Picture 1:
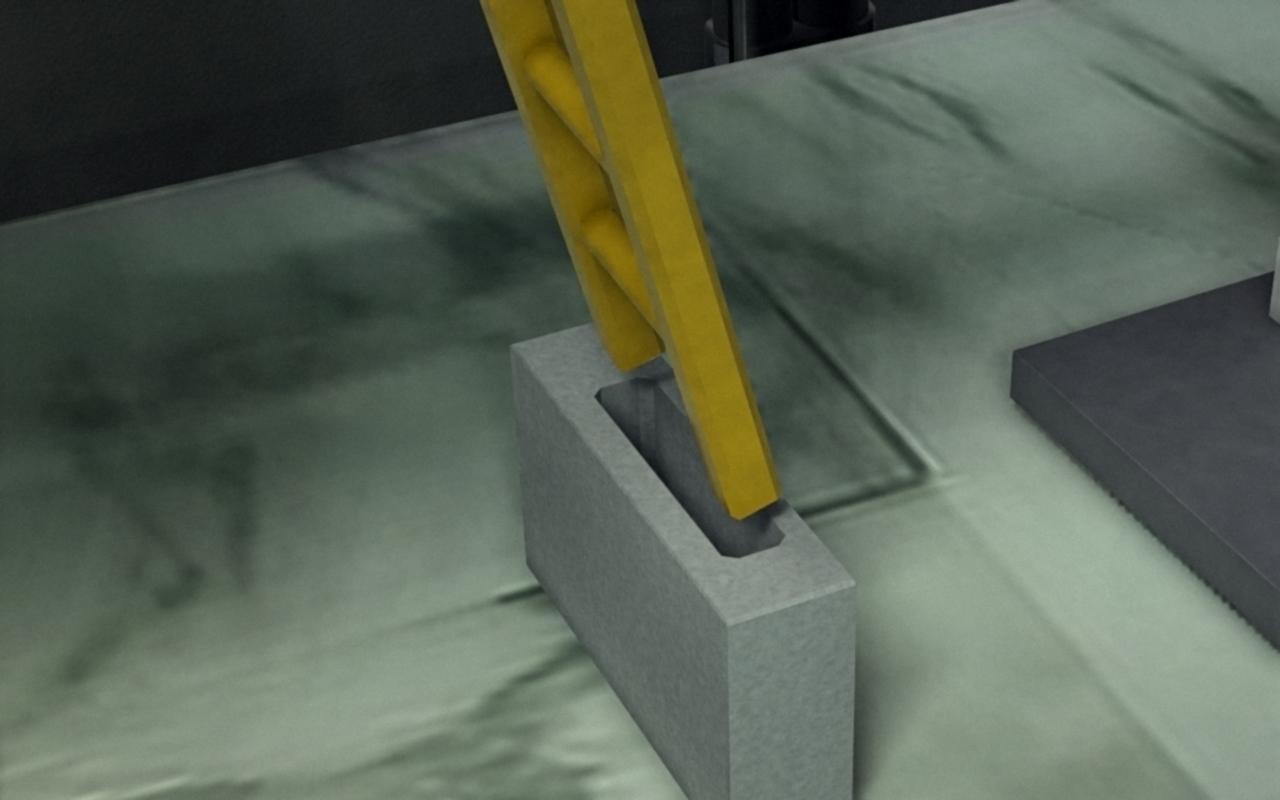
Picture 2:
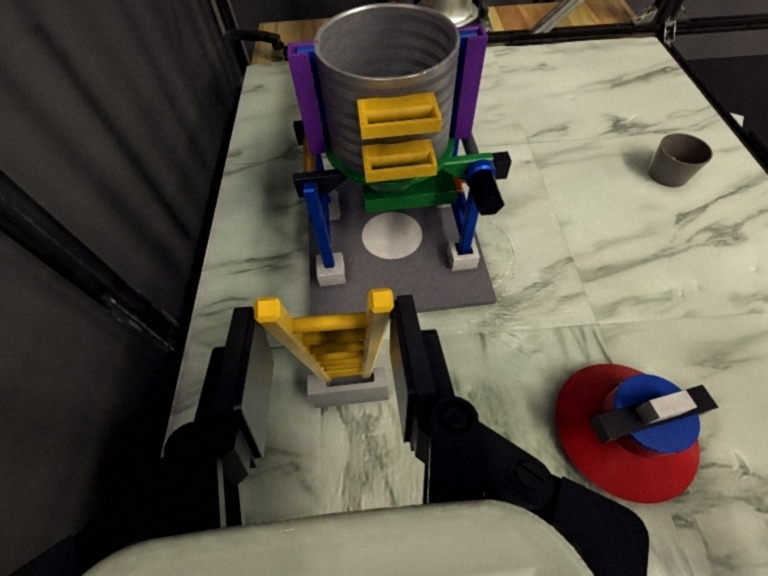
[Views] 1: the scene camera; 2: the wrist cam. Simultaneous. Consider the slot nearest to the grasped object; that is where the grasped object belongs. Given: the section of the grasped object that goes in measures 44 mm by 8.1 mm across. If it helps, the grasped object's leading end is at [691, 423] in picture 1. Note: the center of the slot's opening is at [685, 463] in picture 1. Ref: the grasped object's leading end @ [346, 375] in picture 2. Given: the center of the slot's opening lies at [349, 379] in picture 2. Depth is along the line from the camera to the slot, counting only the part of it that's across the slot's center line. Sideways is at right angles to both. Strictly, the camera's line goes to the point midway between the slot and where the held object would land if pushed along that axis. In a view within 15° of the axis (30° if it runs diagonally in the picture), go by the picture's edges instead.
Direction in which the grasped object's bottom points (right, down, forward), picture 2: [-0.06, 0.30, 0.95]

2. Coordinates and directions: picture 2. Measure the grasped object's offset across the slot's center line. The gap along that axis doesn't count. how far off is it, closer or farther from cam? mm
farther, 2.9 mm

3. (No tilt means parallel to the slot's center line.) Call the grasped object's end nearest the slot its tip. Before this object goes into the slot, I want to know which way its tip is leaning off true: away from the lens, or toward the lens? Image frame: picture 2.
Away from the lens
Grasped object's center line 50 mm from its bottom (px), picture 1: [604, 157]
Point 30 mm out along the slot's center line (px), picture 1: [680, 283]
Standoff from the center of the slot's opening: 4.5 mm
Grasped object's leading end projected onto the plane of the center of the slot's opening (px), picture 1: [692, 448]
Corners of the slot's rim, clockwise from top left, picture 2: [325, 377], [373, 371], [374, 381], [325, 387]
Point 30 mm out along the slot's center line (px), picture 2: [346, 368]

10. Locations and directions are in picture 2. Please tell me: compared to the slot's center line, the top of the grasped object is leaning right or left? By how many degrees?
0°
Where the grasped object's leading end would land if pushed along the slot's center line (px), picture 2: [347, 377]
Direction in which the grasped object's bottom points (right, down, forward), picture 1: [0.24, 0.69, 0.69]
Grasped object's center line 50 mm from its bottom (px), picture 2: [344, 370]

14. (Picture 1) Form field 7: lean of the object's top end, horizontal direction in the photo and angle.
Left, 12°

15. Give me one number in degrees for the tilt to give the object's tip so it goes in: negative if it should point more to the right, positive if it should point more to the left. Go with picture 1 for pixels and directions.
+12°

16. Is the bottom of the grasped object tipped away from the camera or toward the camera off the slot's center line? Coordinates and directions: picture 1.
Away

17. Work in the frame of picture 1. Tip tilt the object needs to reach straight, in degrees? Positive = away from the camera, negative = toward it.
-10°
